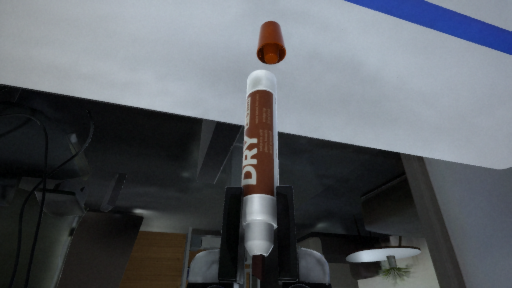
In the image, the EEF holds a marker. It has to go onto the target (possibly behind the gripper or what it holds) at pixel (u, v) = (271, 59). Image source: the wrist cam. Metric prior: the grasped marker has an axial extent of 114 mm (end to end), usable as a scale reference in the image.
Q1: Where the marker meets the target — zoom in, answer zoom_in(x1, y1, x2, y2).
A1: zoom_in(220, 40, 320, 140)
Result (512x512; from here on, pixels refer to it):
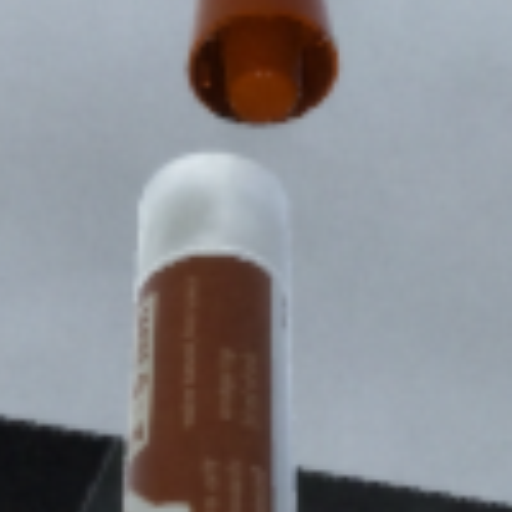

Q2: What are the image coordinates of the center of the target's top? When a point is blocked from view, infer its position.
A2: (263, 100)

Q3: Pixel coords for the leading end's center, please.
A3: (214, 208)

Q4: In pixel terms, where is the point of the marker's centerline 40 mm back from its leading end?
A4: (209, 467)

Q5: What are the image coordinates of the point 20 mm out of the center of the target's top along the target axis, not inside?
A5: (268, 223)

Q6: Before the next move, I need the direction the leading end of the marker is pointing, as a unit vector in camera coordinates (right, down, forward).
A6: [0.02, -0.81, 0.59]

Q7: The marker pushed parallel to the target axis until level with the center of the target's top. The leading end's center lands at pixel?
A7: (212, 115)

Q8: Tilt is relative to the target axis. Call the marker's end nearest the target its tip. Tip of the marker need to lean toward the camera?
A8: Yes

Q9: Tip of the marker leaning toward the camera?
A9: No

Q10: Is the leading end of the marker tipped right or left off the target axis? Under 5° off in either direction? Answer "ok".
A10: ok

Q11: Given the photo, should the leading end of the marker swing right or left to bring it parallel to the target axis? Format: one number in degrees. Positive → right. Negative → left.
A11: -1
